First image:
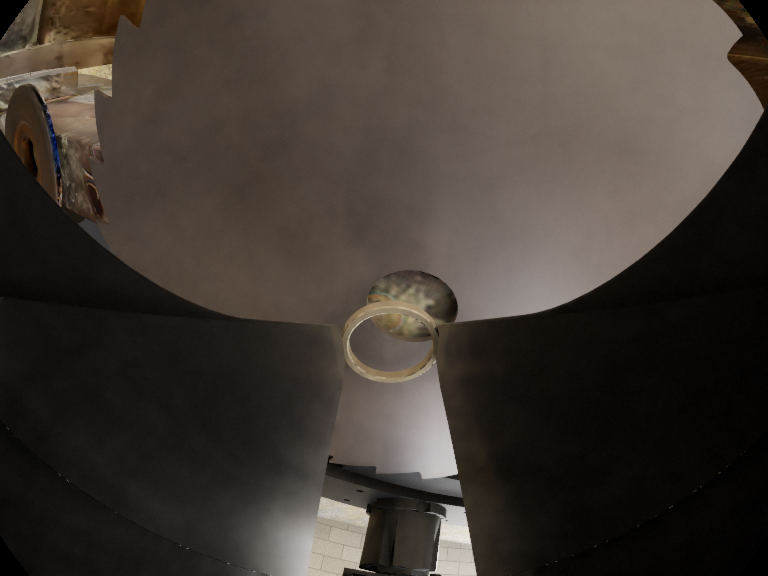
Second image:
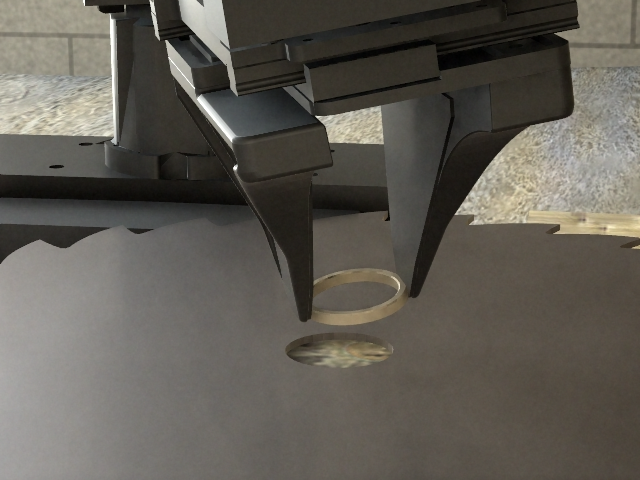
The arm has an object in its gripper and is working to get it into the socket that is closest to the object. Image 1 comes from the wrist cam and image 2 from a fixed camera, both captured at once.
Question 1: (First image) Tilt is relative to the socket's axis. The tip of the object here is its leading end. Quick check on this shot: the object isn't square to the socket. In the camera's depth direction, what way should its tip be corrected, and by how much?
Toward the camera, 7°
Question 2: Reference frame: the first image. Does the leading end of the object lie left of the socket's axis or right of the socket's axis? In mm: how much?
5.0 mm left
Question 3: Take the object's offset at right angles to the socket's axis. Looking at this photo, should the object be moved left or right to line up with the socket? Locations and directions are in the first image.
It should be moved right.
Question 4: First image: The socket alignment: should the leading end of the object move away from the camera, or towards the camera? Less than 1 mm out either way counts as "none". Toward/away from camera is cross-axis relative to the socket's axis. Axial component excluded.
towards
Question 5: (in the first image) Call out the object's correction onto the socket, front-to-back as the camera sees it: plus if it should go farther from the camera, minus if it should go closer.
-3.8 mm
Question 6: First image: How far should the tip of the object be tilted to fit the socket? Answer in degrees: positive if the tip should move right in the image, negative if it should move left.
+8°
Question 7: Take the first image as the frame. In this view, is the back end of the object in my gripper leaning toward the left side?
No
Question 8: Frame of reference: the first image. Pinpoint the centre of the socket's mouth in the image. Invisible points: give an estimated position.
[411, 309]
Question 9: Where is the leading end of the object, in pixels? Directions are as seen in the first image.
[390, 341]
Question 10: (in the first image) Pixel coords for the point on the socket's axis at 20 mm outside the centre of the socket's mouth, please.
[405, 353]
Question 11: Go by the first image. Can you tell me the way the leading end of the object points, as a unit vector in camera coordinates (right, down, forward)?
[0.01, -0.49, 0.87]
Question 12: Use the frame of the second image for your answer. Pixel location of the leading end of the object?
[354, 301]
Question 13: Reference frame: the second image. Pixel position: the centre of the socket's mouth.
[339, 349]
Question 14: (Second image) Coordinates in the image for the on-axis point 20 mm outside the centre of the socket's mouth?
[338, 281]
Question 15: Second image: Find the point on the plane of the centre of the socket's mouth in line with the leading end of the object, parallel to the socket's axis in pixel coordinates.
[355, 344]
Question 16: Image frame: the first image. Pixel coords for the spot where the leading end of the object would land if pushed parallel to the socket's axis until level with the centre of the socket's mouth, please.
[395, 315]
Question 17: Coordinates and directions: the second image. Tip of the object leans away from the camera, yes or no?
Yes
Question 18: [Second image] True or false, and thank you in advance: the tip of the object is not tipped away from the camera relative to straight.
False
